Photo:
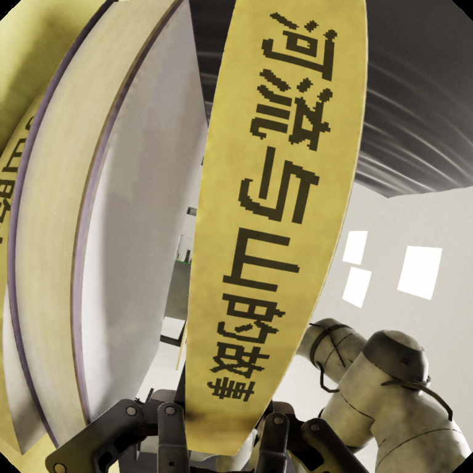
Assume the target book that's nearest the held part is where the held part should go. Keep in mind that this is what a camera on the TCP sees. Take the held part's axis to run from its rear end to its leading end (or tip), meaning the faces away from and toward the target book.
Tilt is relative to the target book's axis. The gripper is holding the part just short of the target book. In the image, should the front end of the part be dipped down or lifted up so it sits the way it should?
up
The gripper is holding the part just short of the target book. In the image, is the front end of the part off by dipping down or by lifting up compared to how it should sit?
down
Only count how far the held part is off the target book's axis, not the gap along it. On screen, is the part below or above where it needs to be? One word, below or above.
above
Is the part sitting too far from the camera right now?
Yes
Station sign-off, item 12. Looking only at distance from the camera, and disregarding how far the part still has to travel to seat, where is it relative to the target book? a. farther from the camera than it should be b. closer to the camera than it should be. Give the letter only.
a
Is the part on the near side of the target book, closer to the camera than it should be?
No
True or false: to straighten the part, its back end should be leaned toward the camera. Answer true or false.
false
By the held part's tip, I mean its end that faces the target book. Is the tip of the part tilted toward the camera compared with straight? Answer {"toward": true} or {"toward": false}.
{"toward": false}
